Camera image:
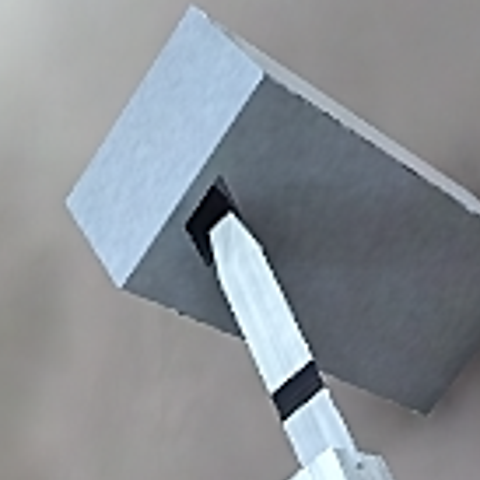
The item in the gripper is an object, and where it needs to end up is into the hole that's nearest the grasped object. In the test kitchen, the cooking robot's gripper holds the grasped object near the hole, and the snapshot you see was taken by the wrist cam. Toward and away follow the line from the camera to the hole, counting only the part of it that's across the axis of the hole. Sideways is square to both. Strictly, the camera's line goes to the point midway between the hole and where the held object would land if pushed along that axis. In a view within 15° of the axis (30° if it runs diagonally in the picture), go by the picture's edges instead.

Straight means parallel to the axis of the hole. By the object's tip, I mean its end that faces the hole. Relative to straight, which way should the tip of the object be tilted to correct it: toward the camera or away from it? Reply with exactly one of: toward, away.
away
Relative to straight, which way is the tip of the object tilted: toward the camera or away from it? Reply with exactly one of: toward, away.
toward
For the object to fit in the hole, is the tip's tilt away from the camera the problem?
No
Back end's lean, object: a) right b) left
b
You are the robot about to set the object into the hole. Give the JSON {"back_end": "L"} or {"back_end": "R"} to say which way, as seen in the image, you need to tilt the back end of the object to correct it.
{"back_end": "R"}
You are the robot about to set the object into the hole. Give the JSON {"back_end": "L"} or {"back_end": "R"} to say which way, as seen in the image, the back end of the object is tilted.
{"back_end": "L"}
